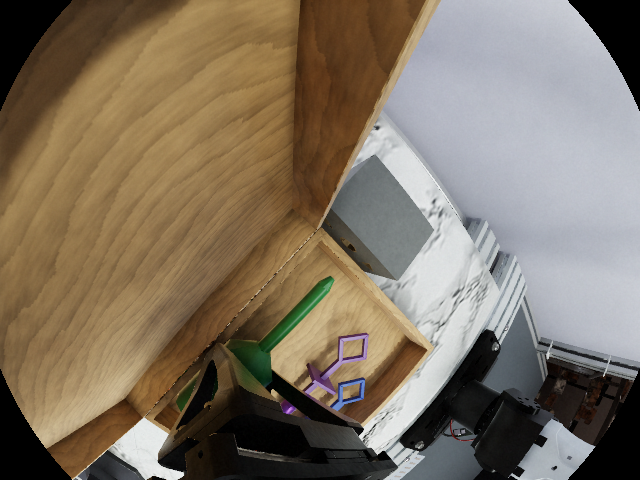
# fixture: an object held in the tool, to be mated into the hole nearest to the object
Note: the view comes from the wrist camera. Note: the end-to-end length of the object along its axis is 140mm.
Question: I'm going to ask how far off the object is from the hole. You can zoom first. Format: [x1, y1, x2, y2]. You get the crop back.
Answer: [270, 210, 380, 320]
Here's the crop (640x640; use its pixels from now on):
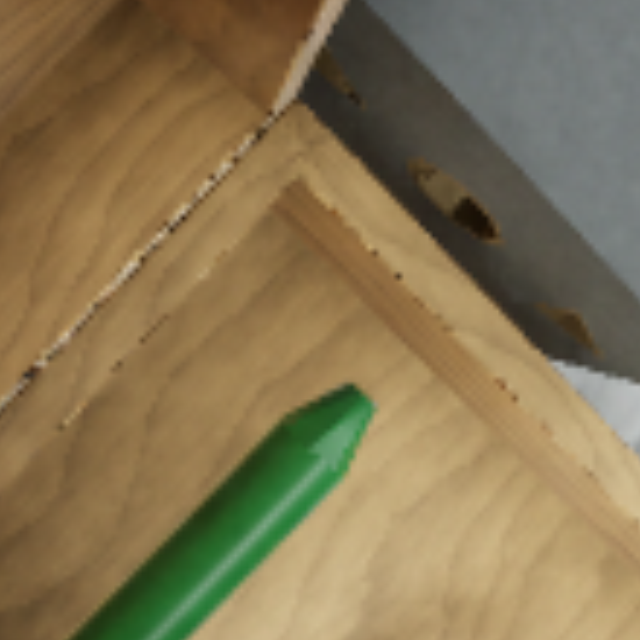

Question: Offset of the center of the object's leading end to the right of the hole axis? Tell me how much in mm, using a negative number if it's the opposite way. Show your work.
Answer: Leading end at (363,392), hole at (455,202)
Gap along the axis ≈ 22.5 mm
Pushed straight in, it lands at (502,234)
Its miss has a component of 56.2 px to the right
Scale that way ≈ 9.28 px/mm
Offset = 56.2 / 9.28 = 6.1 mm
So: +6.1

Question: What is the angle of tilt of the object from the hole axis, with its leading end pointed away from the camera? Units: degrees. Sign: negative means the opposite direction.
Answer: -5

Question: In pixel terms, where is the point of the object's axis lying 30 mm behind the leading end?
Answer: (164,600)

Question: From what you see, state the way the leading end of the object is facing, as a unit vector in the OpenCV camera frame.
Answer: [0.69, -0.72, 0.11]

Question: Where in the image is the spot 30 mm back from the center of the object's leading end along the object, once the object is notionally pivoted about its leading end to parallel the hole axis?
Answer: (168,608)

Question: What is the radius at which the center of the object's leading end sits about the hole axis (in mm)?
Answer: 6.7 mm

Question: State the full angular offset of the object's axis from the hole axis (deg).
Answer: 5 deg
